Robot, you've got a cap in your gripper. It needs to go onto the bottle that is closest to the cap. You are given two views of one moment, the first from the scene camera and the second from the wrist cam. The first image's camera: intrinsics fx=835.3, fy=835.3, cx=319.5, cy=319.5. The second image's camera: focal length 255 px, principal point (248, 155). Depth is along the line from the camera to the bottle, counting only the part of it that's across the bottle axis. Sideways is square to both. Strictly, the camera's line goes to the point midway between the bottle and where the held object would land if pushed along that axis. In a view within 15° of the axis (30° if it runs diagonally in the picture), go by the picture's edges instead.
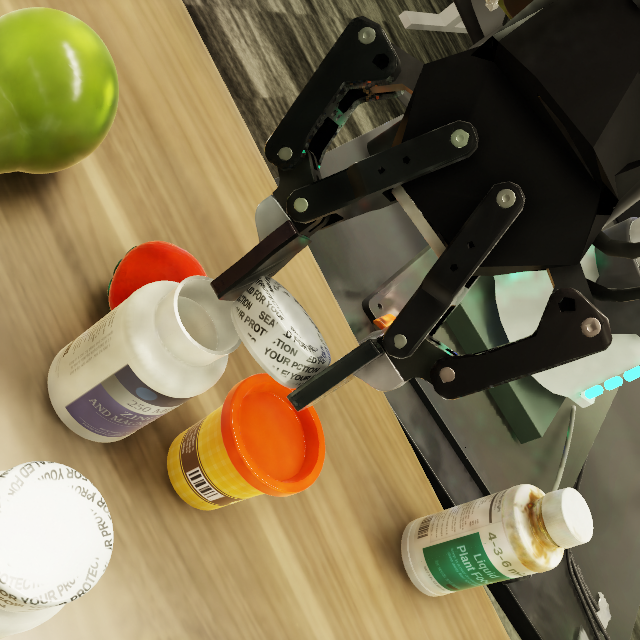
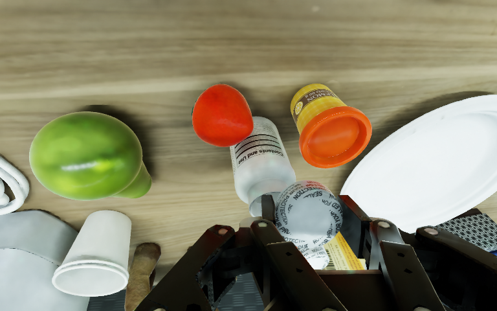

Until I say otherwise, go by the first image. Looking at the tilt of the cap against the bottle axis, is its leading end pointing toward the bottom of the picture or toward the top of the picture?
Down
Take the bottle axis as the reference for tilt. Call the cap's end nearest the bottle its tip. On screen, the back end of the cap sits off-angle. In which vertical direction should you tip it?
Down
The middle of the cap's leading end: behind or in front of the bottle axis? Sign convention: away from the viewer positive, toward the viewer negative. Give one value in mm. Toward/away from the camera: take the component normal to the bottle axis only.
5
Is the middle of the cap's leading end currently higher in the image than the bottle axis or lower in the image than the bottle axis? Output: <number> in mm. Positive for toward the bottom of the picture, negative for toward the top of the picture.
21
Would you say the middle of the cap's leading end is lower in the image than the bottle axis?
Yes
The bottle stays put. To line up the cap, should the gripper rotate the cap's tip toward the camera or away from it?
Rotate the tip 27° away from the camera.
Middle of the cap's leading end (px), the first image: (263, 347)
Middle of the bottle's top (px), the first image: (210, 314)
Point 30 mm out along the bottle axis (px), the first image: (262, 279)
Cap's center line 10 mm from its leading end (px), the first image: (284, 331)
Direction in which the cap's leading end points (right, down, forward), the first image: [-0.77, 0.60, 0.21]
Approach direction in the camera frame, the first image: [-0.67, 0.40, 0.62]
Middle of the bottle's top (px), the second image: (271, 207)
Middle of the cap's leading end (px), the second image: (305, 207)
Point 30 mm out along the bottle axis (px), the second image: (282, 247)
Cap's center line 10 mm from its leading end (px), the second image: (307, 214)
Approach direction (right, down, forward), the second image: [-0.14, -0.65, 0.75]
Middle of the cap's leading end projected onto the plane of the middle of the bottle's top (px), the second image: (300, 196)
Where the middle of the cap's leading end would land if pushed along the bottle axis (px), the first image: (248, 356)
